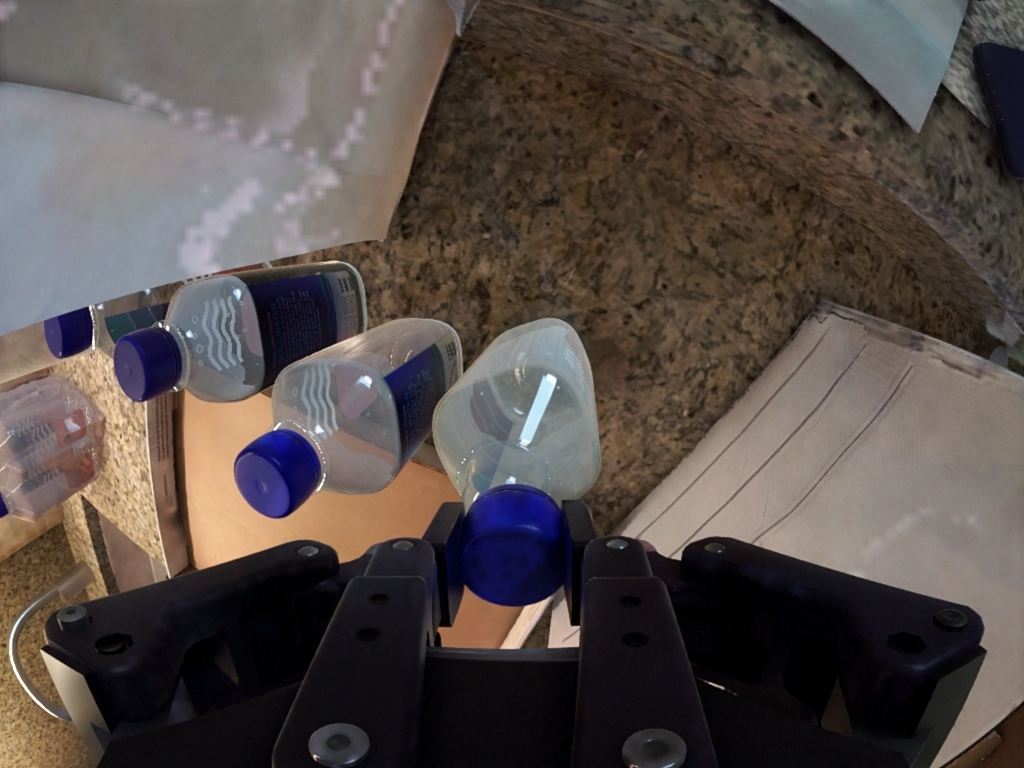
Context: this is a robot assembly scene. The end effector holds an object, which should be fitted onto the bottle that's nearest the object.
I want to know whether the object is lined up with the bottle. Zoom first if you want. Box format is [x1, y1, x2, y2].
[440, 430, 630, 620]
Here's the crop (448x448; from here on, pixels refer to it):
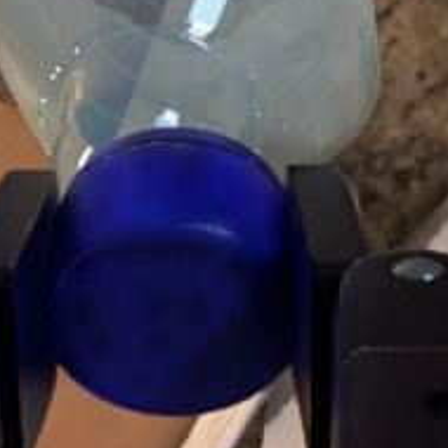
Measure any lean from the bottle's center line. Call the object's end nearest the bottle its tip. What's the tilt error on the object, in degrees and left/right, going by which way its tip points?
7.0° left
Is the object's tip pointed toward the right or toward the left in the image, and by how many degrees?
Toward the left, 7.0°
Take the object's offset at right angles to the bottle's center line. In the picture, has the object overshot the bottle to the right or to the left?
It has overshot to the right.
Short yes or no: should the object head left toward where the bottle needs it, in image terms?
Yes
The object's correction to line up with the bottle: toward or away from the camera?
Away
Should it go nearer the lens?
No
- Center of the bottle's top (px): [127, 198]
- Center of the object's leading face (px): [175, 220]
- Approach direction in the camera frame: [0.14, -0.29, 0.95]
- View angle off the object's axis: 35.2 deg
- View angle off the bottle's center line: 35.2 deg
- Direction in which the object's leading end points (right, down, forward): [0.02, -0.30, 0.95]
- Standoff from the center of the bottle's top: 5.1 mm
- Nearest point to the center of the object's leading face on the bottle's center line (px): [119, 220]
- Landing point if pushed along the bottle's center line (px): [181, 198]
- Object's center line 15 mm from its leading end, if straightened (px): [157, 294]
